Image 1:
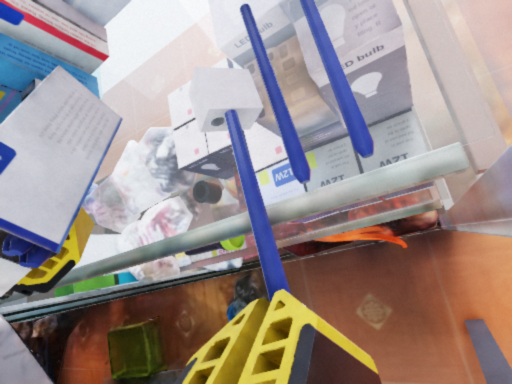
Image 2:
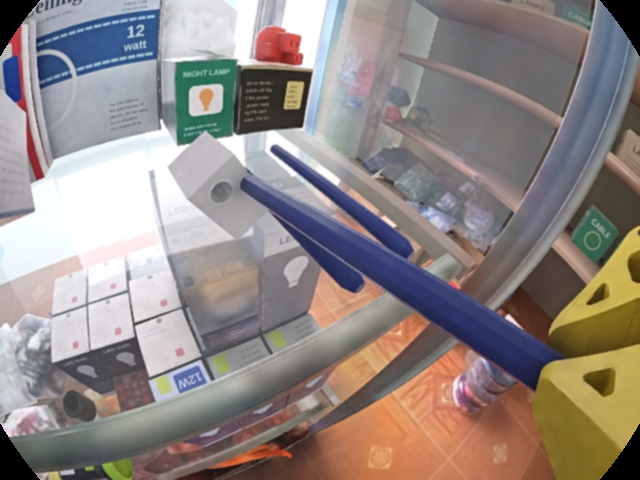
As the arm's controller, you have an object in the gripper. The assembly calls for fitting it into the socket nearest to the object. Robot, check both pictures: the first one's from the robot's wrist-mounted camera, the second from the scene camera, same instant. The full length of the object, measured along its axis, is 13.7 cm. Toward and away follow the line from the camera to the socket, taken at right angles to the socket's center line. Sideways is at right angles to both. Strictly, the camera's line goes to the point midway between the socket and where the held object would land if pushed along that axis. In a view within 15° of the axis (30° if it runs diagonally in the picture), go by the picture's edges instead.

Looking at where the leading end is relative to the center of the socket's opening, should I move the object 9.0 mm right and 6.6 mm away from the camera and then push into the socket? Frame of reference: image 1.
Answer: Not yet. That move goes the wrong way. Swing the object's tail end 3° right and 8° away from the camera, pivoting on its leading end. Move the object 9.0 mm left and 6.6 mm away from the camera. Then push it straight in.
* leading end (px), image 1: [230, 114]
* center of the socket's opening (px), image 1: [218, 121]
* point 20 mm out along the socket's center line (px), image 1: [227, 149]
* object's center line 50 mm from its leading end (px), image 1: [249, 184]
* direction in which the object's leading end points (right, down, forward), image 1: [-0.24, -0.87, 0.43]
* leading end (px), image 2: [248, 183]
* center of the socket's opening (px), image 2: [221, 192]
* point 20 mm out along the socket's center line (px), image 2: [246, 219]
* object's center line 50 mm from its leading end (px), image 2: [343, 242]
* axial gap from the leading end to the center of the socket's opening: 2.0 mm
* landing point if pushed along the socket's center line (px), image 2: [246, 181]
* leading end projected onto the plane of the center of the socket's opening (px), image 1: [229, 111]
